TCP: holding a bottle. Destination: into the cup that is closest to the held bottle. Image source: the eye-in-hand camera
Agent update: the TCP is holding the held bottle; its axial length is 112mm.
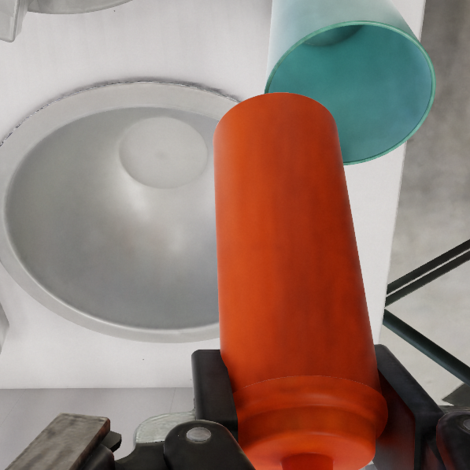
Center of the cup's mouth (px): (347,99)
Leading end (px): (274,136)
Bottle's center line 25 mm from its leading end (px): (280,203)
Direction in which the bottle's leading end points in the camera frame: [0.04, -0.78, 0.62]
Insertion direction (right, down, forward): [0.08, -0.66, 0.74]
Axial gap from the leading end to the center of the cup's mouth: 11.8 mm
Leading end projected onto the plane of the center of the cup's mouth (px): (272,113)
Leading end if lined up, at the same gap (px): (353,122)
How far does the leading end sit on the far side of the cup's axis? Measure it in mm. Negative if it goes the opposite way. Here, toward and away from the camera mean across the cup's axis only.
0.0
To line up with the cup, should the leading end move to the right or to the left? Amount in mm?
22.0 mm right
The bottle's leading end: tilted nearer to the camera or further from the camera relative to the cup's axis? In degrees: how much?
10 deg nearer
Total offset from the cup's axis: 22.0 mm
